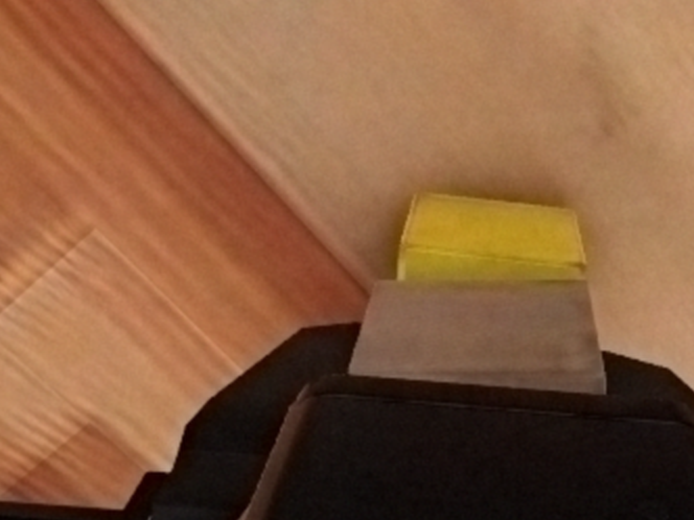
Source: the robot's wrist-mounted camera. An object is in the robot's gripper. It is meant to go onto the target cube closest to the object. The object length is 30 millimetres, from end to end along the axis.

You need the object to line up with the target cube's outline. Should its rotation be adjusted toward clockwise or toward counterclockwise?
It should be adjusted toward clockwise.
